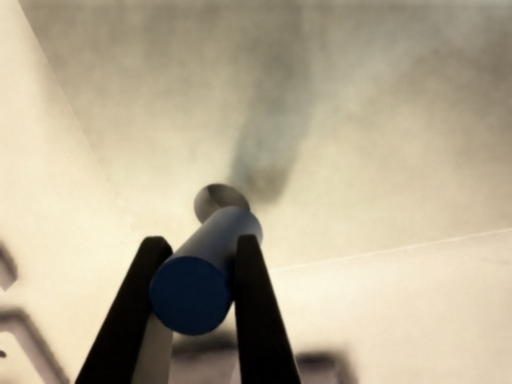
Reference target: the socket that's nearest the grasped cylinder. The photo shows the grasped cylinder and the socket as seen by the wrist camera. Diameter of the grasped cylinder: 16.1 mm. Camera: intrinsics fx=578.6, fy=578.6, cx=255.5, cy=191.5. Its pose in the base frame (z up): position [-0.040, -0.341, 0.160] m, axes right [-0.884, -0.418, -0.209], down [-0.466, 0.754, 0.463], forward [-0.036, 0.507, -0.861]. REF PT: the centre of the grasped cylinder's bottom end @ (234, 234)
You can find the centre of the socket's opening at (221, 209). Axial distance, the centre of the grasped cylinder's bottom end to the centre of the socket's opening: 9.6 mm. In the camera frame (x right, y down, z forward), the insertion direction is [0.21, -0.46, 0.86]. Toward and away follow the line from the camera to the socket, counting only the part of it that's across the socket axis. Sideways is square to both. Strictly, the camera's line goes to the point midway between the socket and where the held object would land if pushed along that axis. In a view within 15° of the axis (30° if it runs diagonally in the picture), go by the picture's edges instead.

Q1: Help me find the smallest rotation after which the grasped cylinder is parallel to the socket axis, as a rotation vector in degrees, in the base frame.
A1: [-18, -4, 0]
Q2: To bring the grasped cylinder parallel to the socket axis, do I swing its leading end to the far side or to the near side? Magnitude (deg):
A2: 18° to the near side
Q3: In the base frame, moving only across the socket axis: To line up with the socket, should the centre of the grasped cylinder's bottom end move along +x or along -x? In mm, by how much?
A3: 6.1 mm +x
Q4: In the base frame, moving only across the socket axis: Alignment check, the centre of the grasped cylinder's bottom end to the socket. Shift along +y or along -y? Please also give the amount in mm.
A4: 1.1 mm +y
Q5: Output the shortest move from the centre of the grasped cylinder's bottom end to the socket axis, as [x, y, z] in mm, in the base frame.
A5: [6.1, 1.1, 0.0]
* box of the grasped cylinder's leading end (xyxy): [205, 205, 263, 262]
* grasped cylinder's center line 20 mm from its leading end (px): (219, 254)
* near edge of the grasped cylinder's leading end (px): (247, 209)
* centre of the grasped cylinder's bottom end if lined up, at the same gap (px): (212, 226)
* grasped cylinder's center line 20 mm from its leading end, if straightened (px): (214, 277)
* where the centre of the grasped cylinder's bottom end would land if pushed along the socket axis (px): (242, 216)
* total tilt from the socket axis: 18°
